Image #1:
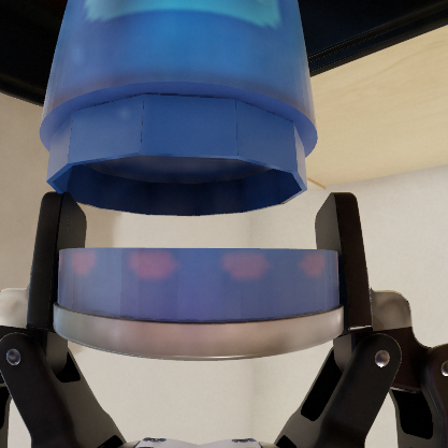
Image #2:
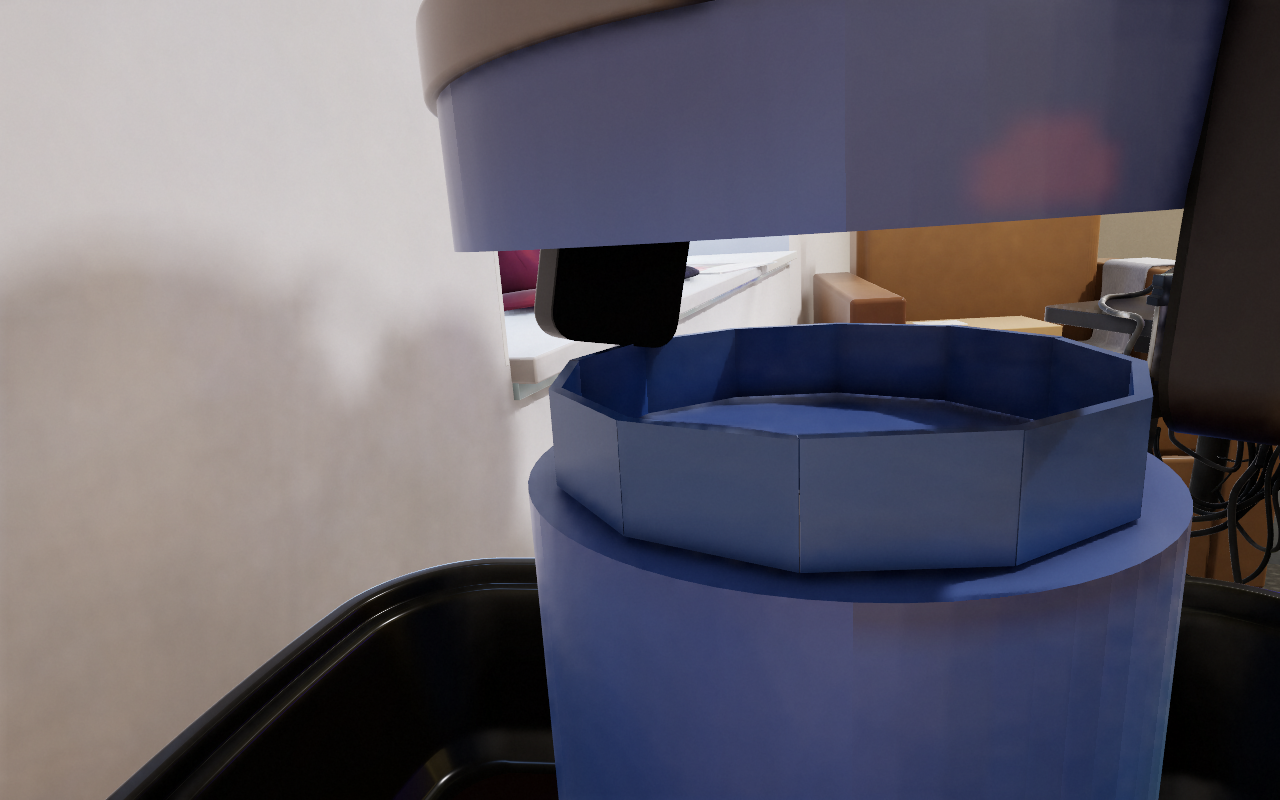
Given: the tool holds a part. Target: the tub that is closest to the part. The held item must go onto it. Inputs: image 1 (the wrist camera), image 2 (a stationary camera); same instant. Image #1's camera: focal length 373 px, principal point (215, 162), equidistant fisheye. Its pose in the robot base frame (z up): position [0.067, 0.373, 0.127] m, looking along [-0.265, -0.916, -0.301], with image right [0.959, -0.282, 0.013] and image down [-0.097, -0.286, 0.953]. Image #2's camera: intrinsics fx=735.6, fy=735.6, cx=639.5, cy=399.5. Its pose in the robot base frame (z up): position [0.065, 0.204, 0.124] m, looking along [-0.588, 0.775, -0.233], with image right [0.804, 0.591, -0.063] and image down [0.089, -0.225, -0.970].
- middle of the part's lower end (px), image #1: (198, 258)
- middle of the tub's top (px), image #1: (177, 196)
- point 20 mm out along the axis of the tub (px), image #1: (177, 274)
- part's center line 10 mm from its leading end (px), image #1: (198, 295)
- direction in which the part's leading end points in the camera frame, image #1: [0.00, -0.95, 0.30]
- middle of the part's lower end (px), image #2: (815, 227)
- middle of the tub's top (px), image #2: (824, 359)
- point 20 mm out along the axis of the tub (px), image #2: (823, 186)
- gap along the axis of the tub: 16 mm
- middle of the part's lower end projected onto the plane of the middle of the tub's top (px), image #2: (816, 375)
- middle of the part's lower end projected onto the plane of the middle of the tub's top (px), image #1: (198, 201)
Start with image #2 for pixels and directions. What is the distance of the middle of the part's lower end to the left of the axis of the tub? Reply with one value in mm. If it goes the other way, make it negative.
1
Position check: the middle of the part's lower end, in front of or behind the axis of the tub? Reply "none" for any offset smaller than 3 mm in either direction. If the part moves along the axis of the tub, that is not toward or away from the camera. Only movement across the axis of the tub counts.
in front
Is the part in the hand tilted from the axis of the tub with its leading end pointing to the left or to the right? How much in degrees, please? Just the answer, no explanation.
0°
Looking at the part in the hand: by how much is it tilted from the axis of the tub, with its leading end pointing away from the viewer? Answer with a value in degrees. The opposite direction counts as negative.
0
